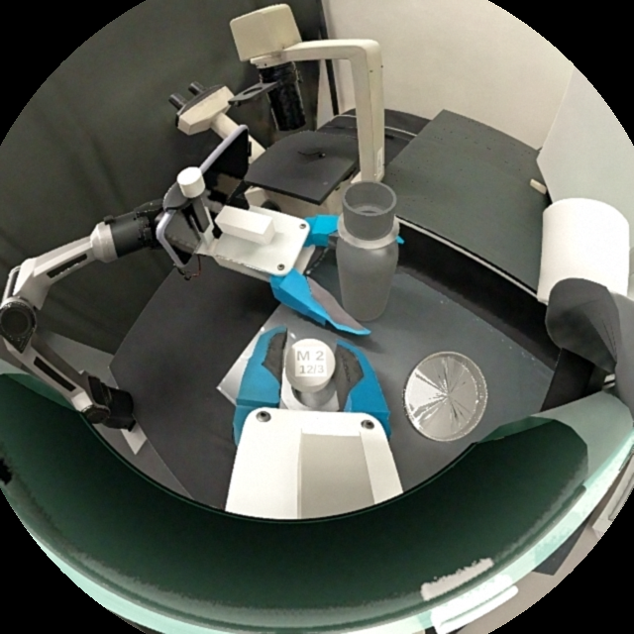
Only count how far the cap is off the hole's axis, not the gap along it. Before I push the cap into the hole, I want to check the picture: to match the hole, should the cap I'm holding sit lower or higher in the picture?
lower
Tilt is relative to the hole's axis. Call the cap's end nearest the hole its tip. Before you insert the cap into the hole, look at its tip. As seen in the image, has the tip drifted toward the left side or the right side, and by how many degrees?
The left side, 14 degrees
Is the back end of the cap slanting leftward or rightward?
It slants rightward.
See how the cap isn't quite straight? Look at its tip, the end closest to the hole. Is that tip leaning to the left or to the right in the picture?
Left
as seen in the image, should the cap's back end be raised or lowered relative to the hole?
it should be lowered.
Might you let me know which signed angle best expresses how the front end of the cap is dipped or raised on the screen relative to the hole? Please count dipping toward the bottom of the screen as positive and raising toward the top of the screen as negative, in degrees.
+5°
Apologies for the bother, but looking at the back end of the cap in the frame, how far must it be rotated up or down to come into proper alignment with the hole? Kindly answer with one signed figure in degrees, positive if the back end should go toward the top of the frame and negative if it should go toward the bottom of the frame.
-5°
